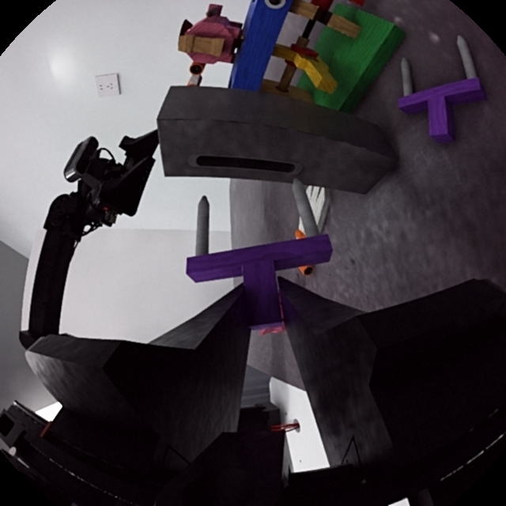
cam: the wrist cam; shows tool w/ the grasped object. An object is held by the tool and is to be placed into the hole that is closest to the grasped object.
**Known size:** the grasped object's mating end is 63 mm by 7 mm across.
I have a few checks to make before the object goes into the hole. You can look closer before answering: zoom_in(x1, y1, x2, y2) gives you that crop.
zoom_in(80, 120, 370, 410)
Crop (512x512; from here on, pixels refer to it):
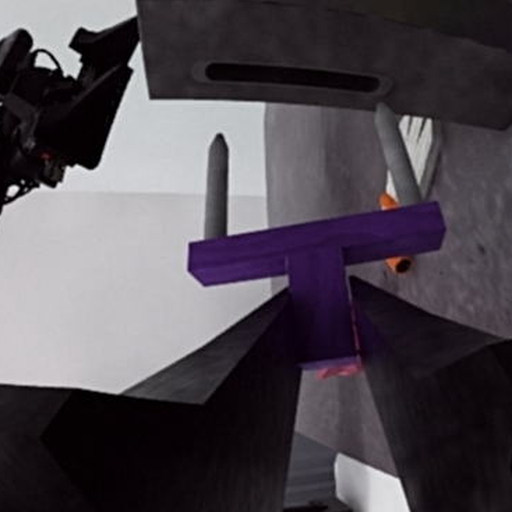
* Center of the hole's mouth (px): (295,76)
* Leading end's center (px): (299,118)
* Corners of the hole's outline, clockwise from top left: (205,62), (383,78), (375,94), (204,80)
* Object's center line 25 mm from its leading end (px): (306,176)
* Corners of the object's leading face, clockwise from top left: (213,132), (386,100), (386,108), (216,139)
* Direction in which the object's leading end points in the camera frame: [-0.10, -0.87, 0.48]
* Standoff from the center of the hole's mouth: 19.2 mm
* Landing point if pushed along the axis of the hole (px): (295,78)
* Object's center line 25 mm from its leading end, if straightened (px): (304,182)
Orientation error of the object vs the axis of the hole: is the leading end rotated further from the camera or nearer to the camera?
Further
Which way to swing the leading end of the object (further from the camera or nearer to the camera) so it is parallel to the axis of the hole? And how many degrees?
7.8° nearer
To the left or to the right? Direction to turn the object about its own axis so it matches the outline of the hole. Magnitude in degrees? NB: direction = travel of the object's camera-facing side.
20.7° right
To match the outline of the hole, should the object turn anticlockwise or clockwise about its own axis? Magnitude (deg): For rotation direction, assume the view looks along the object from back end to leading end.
20.7° clockwise
